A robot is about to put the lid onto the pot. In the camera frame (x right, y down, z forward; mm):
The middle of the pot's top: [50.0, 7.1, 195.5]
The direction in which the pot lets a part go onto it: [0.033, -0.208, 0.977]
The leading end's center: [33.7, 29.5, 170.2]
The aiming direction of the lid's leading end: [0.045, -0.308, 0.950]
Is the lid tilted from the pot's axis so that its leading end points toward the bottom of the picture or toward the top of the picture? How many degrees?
Up, 6°
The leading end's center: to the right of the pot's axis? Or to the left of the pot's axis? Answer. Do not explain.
Left
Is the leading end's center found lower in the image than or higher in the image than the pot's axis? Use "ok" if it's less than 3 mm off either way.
Lower
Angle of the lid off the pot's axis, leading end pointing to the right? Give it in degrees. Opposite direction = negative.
+1
